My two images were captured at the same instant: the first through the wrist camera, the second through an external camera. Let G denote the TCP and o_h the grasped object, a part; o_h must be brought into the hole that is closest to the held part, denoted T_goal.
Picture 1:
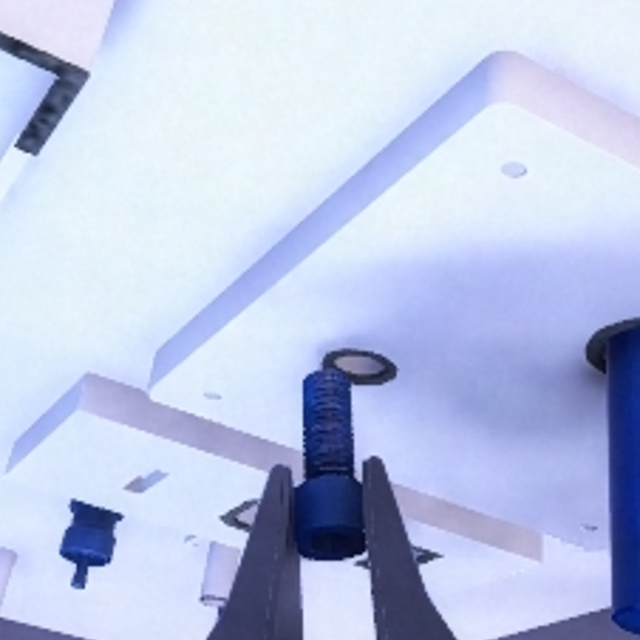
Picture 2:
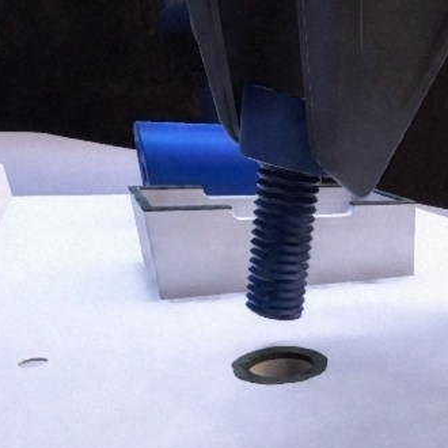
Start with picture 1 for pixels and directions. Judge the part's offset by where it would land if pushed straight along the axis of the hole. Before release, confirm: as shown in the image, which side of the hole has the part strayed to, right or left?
Left
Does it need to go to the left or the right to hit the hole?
right
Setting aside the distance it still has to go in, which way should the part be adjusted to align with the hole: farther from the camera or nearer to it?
Farther
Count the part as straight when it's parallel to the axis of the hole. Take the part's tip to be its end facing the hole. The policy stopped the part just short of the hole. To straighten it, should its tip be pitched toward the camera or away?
Its tip should be pitched toward the camera.
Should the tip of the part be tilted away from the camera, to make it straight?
No
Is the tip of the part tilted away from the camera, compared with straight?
Yes
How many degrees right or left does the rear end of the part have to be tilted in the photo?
9° left.
